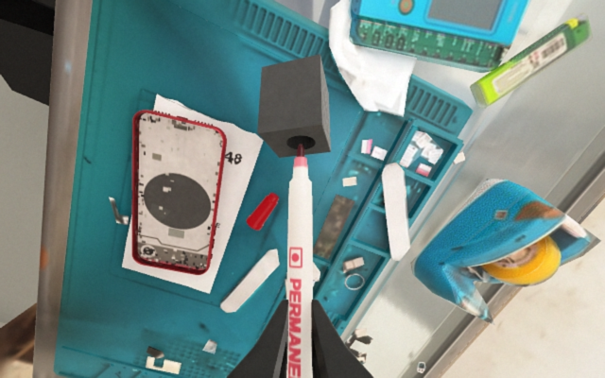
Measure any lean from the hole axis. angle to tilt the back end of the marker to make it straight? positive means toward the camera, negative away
+4°
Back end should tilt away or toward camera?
toward
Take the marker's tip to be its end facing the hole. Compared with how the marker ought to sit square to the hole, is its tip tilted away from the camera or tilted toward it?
Toward it
